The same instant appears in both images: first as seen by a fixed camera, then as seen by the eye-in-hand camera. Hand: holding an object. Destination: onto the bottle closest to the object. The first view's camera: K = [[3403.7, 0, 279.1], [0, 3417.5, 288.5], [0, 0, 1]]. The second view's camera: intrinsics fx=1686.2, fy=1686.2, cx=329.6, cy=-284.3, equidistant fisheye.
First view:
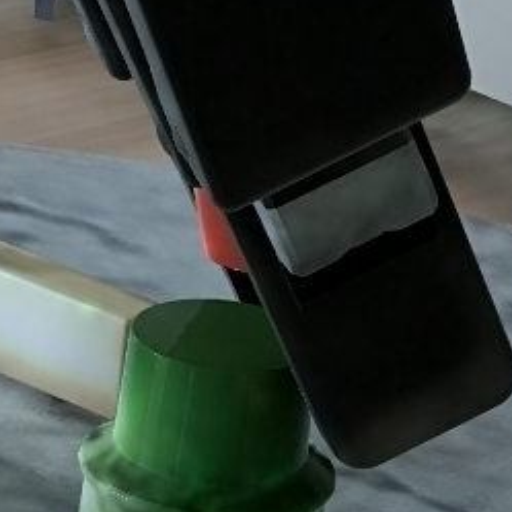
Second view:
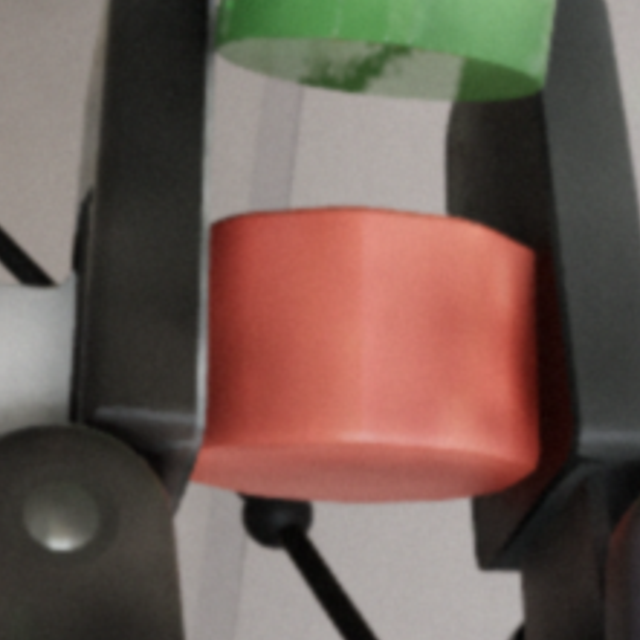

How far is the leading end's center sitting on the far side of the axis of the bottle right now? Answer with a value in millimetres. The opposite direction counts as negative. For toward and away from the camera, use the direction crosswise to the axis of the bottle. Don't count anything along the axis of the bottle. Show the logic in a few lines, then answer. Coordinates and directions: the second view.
The second view: leading end at (353,261), bottle at (378,72)
The first view: leading end at (310,232), bottle at (224,333)
Let g be the gap along the axis, d the offset away from the second view's camera, and s the offset to the right in the second view
s ≈ -0.2 mm
In the second view it looks 12.5 mm out along the axis: 0.99 g + 0.16 d = 12.5
In the first view it looks 7.9 mm across the axis (right is positive): 0.89 d - 0.46 s = 7.9
Solving: g = 11.2 mm, d = 8.8 mm
=> 8.8
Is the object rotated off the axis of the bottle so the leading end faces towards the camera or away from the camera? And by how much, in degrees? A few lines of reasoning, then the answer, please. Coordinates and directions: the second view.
If it were straight, the object would be seen about 87° from end-on
It's seen about 73° from end-on
Its rear end leans 87 - 73 = 14° towards the camera, so its leading end points away from the camera
=> Away, 14°
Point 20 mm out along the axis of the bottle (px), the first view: (245,158)
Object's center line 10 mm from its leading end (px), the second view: (348,410)
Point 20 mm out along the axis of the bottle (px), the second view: (340,398)
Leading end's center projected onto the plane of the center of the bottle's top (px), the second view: (373,93)
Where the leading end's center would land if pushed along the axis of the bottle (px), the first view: (298,328)
